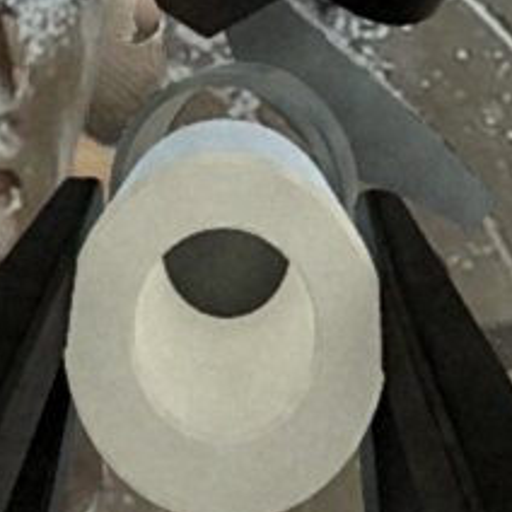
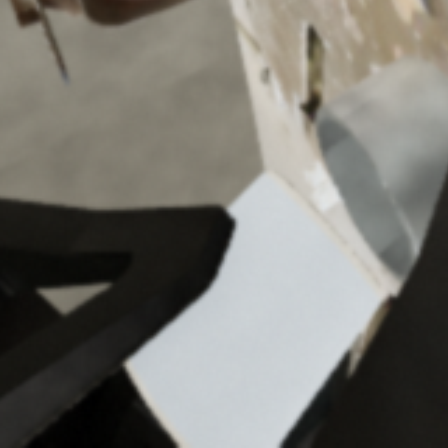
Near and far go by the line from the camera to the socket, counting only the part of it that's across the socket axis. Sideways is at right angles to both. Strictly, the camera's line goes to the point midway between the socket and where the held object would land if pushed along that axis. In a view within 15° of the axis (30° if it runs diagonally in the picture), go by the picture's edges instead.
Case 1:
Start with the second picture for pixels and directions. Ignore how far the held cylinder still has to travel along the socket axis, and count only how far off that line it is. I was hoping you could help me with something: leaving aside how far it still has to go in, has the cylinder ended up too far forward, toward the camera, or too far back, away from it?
back
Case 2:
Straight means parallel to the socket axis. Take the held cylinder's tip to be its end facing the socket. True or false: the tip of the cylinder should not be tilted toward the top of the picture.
True
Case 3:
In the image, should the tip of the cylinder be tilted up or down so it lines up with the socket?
down
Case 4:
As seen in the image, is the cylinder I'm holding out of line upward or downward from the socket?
downward
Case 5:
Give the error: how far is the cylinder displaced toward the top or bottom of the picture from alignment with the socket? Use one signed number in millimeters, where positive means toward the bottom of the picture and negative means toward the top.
+1 mm
